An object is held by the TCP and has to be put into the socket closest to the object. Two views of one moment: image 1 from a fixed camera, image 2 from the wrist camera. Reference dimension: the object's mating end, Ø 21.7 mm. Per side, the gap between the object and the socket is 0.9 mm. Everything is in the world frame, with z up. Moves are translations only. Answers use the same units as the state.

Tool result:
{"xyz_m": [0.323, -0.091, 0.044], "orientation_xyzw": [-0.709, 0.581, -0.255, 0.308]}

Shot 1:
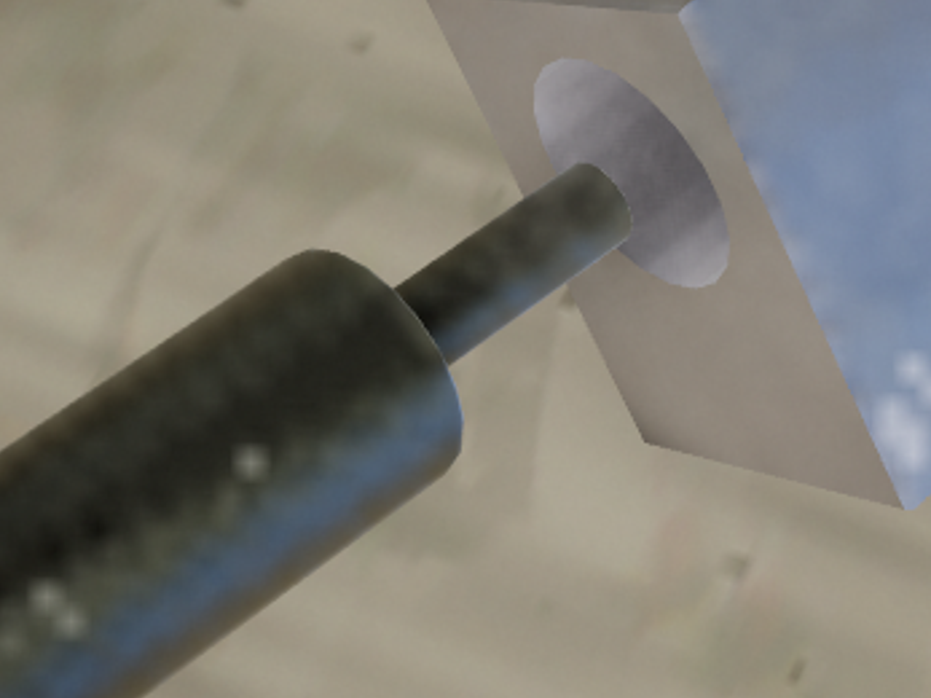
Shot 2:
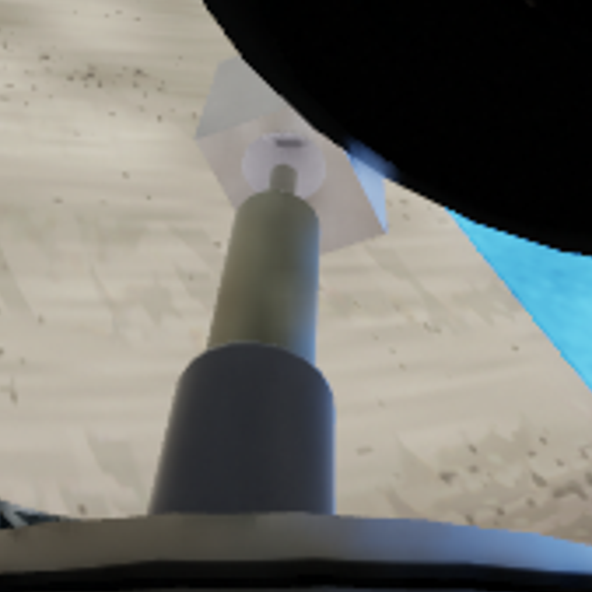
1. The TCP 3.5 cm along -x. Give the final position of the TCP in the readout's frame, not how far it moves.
[0.288, -0.091, 0.044]
